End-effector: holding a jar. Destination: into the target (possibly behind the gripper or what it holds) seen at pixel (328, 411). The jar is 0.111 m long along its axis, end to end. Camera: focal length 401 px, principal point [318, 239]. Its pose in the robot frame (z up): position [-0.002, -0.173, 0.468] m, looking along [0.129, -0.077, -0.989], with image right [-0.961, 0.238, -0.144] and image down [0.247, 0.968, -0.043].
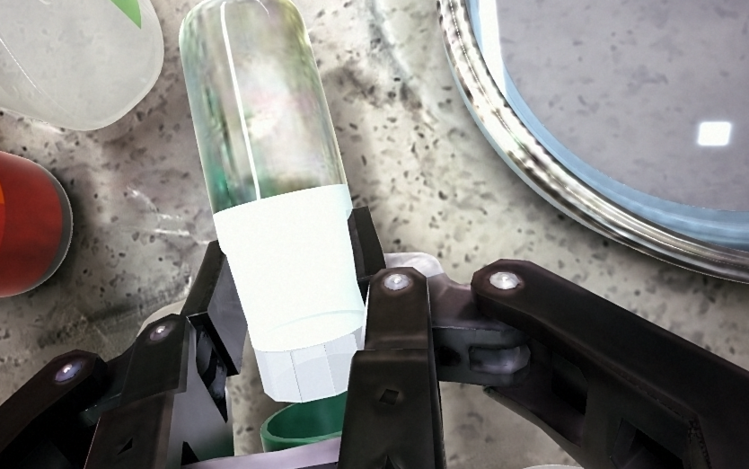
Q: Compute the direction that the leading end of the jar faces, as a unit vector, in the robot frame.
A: [0.02, 0.99, -0.11]
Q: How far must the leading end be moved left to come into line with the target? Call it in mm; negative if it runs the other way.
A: 0.5
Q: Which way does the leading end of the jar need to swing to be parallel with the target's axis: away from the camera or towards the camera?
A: Towards
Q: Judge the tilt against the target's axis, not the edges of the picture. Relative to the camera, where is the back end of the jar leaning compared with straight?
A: Toward the camera
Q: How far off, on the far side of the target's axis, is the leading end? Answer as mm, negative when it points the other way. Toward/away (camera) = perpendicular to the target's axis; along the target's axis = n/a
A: 3.4
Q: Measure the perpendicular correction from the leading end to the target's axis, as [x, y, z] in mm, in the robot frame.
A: [-0.2, -0.1, 3.5]
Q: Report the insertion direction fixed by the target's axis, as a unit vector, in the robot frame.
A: [0.00, 1.00, 0.04]
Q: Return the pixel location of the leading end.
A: [321, 374]
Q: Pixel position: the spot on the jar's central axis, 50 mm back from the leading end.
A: [284, 217]
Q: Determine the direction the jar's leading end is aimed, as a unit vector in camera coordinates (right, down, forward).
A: [0.23, 0.97, 0.04]
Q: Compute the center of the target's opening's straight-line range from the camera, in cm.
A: 13.1 cm
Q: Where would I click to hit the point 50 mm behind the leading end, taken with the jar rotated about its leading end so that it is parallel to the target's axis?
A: [285, 220]
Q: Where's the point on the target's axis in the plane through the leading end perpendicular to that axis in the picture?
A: [320, 376]
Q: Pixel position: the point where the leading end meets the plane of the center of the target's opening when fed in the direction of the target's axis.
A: [329, 407]
